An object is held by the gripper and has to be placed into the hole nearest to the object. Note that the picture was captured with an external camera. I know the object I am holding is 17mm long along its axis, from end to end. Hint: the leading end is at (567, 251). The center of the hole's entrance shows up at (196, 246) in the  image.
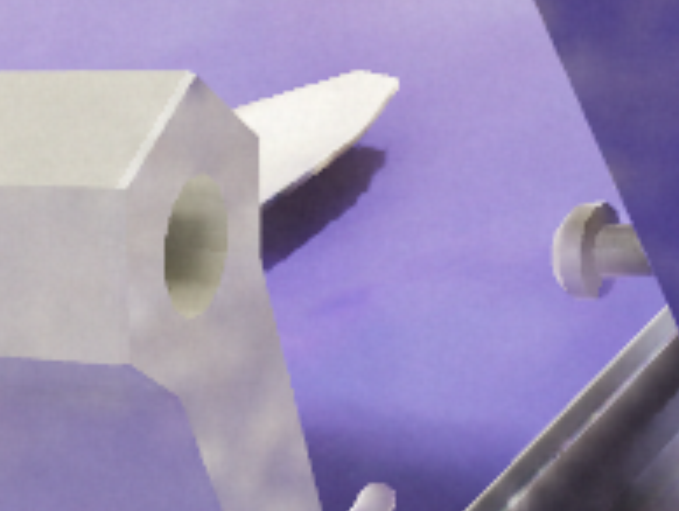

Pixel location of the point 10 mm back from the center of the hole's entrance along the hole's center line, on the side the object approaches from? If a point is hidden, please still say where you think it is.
(344, 253)
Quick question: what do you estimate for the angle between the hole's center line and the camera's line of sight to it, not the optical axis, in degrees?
64°
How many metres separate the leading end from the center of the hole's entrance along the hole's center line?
0.0258 m
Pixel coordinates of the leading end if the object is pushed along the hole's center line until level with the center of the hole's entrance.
(145, 234)
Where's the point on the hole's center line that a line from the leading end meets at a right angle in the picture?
(605, 264)
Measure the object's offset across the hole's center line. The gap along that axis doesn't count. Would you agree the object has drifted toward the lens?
Yes
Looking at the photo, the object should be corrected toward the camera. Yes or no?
No
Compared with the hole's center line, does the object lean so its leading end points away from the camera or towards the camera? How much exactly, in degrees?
away, 9°
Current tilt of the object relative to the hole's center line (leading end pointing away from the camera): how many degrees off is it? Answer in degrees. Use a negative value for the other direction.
9
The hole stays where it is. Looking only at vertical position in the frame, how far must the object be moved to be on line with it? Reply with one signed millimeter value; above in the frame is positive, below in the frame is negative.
-0.6 mm
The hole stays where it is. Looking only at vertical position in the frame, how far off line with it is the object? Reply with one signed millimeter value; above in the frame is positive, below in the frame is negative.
+0.6 mm
